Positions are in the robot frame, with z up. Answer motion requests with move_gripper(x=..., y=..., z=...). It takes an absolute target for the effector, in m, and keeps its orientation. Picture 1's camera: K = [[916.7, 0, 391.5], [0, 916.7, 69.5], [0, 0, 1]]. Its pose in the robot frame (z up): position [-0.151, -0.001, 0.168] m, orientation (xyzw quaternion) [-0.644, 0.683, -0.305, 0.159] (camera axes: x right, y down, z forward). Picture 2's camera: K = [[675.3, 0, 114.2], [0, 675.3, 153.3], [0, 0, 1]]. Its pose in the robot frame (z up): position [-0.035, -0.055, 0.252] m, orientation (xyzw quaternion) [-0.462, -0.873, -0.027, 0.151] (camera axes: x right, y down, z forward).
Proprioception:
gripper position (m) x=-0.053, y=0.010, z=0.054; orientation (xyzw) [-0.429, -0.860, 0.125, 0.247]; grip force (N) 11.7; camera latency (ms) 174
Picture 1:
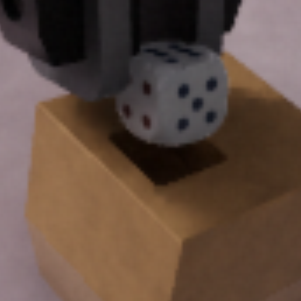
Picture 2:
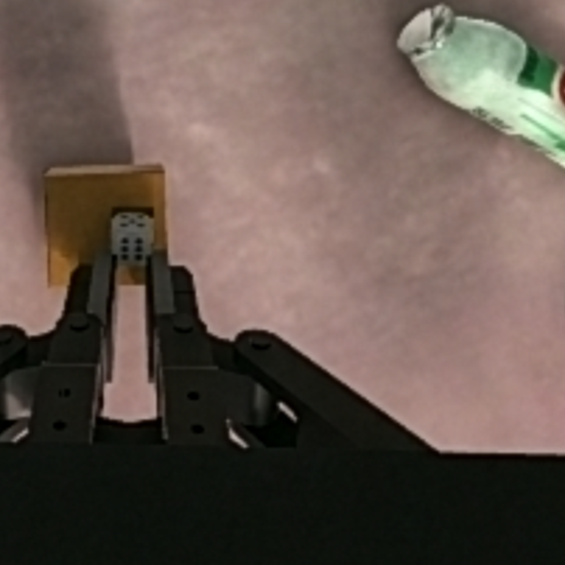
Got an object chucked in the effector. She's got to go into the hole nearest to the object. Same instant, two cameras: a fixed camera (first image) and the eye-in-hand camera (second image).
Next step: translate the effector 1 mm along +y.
move_gripper(x=-0.053, y=0.011, z=0.054)

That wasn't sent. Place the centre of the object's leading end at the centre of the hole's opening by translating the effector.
move_gripper(x=-0.054, y=0.010, z=0.051)
